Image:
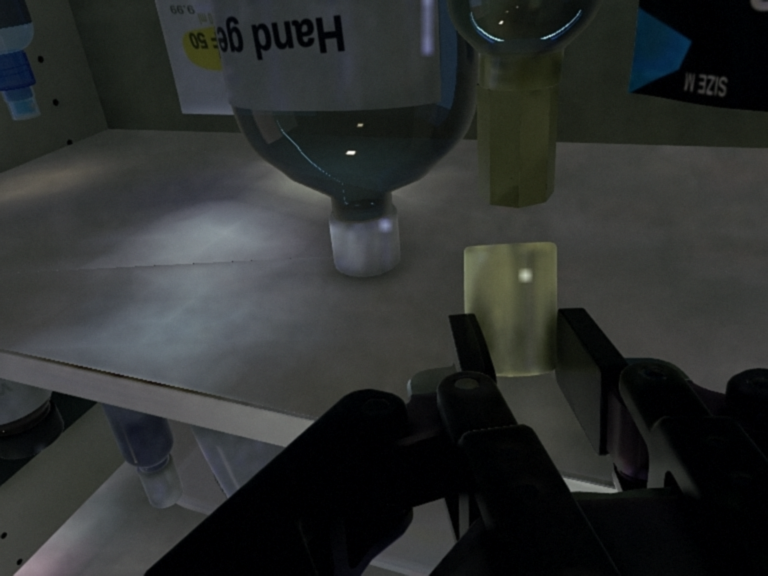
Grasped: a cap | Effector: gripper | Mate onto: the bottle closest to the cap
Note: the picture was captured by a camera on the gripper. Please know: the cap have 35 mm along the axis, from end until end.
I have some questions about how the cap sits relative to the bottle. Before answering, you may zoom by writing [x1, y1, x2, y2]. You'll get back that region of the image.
[370, 150, 620, 400]
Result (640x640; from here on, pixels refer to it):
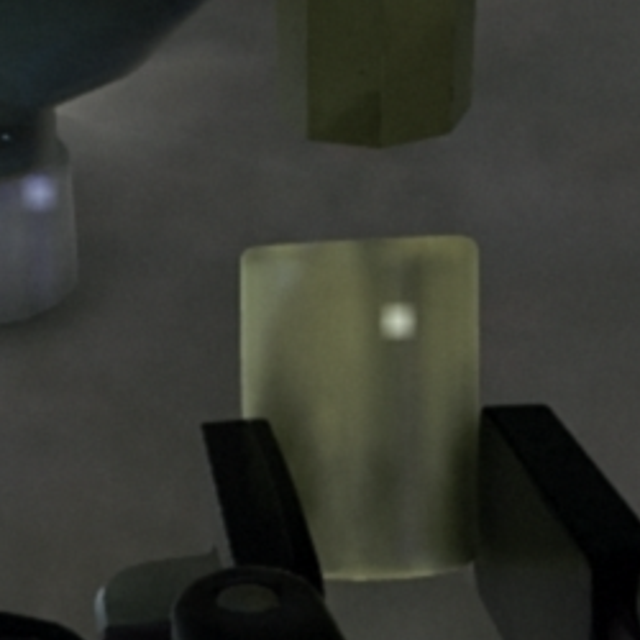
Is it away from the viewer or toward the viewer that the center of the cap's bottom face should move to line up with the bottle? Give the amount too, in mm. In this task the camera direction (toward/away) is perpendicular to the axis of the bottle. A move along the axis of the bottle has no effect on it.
11.9 mm away
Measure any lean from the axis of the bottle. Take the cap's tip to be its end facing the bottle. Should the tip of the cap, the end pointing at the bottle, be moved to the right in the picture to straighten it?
Yes
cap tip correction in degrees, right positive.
2.8
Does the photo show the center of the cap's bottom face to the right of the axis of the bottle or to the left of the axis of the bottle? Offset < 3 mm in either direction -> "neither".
neither
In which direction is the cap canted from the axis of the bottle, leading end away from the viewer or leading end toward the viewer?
Away
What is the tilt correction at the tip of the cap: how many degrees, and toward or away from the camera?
27.3° toward the camera
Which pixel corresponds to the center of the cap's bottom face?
(356, 241)
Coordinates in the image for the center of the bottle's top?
(373, 111)
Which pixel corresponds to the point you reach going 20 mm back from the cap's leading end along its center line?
(363, 427)
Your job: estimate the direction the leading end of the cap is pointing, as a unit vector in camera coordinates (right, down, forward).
[-0.05, -1.00, -0.04]
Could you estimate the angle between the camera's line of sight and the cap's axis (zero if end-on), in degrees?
89.0
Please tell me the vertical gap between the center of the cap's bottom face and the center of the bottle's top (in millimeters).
10.0
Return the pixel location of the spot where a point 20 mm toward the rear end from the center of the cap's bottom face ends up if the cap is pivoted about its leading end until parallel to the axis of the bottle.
(355, 400)
